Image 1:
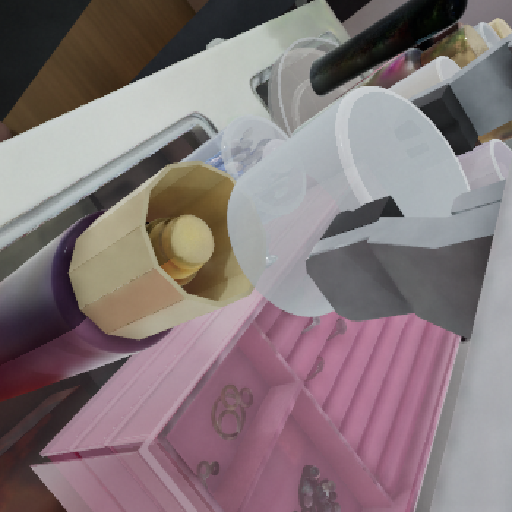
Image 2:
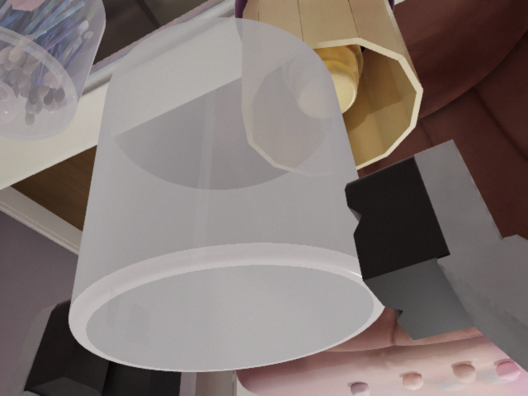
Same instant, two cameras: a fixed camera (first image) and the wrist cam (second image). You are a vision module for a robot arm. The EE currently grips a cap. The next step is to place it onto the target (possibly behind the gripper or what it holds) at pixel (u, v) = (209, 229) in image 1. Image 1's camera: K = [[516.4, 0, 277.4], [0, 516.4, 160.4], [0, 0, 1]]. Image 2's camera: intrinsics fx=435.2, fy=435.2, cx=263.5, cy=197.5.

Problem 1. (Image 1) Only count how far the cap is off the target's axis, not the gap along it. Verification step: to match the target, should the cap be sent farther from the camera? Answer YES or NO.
NO
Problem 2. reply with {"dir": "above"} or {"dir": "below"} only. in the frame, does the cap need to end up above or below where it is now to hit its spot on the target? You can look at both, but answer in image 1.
{"dir": "above"}
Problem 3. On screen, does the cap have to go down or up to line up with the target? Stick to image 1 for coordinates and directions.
Up
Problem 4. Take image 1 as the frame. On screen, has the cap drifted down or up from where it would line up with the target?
Down
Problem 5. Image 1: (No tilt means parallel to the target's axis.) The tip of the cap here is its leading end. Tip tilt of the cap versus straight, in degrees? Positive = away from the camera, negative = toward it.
+4°
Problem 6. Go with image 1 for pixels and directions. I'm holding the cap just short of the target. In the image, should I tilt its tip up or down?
Up
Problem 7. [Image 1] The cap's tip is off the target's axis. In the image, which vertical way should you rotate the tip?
Up
